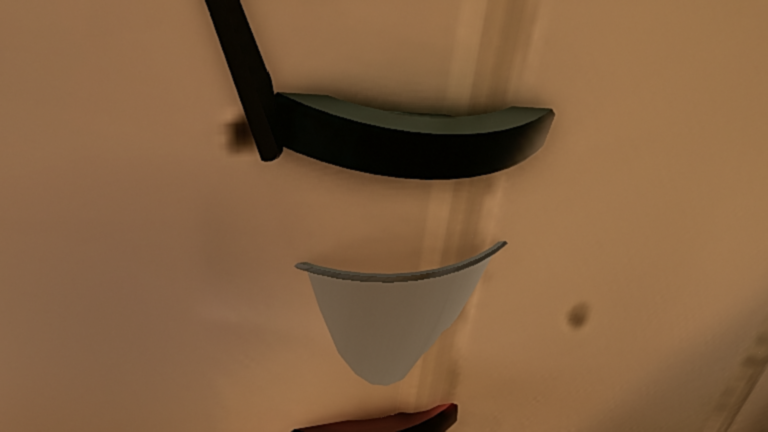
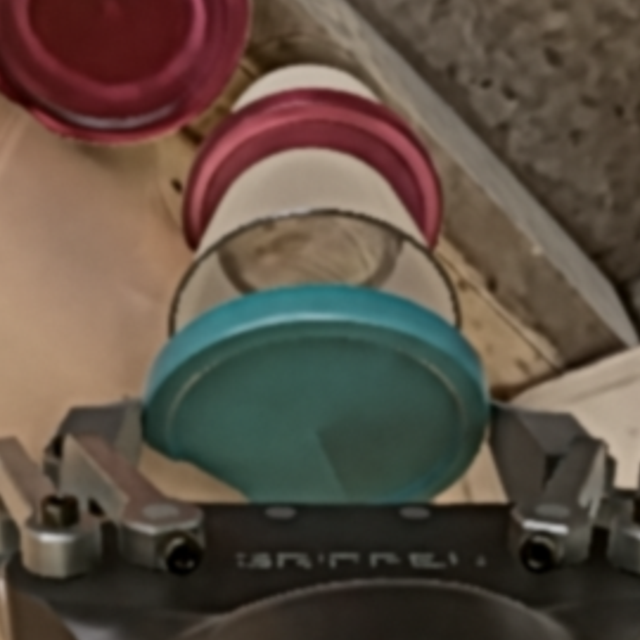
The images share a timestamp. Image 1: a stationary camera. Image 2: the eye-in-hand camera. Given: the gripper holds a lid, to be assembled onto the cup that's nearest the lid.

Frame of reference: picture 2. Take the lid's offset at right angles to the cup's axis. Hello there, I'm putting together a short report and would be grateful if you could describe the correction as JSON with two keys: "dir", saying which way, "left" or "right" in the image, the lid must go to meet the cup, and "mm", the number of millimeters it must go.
{"dir": "right", "mm": 1}
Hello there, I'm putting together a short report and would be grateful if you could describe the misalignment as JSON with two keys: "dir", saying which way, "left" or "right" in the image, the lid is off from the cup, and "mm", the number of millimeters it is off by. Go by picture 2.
{"dir": "left", "mm": 1}
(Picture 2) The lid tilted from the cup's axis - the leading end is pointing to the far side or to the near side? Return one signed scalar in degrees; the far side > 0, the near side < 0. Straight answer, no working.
-8.8
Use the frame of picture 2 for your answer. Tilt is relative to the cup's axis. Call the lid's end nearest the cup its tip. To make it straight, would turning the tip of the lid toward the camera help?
No
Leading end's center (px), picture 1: (374, 57)
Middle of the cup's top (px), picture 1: (369, 169)
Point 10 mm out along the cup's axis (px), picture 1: (373, 132)
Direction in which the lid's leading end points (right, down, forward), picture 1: [-0.22, 0.73, 0.64]
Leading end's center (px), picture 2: (315, 410)
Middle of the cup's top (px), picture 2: (315, 339)
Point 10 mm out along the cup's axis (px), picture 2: (316, 363)
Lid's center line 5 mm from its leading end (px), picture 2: (315, 427)
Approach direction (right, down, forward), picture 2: [0.01, -0.54, 0.84]
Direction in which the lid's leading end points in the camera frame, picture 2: [0.00, -0.67, 0.75]
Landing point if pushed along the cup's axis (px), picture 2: (311, 336)
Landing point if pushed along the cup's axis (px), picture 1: (365, 169)
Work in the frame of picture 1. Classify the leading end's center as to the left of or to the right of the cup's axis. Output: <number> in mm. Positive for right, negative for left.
-1
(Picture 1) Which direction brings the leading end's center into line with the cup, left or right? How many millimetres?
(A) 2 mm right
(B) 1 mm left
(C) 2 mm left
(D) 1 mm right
D
